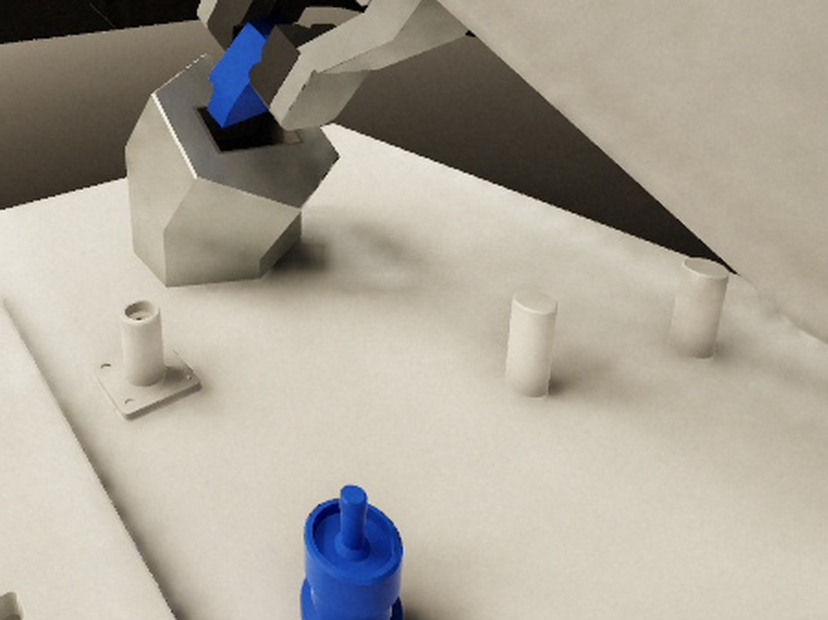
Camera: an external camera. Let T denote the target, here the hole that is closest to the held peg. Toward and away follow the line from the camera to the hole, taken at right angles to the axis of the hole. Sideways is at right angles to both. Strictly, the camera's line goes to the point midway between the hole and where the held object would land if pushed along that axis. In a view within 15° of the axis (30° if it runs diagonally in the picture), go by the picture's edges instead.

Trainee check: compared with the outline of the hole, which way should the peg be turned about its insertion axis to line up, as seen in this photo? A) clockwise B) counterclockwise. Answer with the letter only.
A

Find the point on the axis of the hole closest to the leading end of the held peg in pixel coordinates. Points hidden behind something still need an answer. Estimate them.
(262, 105)

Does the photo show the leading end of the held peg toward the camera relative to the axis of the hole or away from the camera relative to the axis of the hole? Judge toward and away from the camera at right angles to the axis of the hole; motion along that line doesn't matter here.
toward

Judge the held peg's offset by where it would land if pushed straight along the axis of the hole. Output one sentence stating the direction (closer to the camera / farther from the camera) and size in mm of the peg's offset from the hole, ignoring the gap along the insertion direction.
The peg is 5.0 mm closer to the camera.

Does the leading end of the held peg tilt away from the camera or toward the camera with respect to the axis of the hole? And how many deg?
away, 3 degrees

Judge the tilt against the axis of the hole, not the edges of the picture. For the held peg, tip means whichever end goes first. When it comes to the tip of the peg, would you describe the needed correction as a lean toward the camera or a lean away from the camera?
Toward

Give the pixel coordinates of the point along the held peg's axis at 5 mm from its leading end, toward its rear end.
(249, 93)

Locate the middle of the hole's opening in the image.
(249, 125)

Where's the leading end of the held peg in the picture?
(243, 107)

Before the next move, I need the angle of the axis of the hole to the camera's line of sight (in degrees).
51 degrees

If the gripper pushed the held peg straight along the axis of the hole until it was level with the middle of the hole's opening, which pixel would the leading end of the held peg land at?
(230, 127)

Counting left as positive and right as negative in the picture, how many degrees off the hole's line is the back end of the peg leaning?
7°

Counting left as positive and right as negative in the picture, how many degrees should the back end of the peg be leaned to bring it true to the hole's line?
-7°

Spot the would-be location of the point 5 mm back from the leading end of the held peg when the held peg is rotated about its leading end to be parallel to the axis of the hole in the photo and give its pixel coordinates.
(251, 94)

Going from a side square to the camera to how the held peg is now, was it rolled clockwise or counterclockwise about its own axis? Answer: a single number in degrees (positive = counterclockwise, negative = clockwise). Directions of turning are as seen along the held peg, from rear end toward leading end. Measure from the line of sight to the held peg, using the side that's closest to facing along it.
-35

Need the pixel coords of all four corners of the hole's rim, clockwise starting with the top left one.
(196, 107), (274, 101), (300, 141), (220, 152)

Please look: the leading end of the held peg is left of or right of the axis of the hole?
left
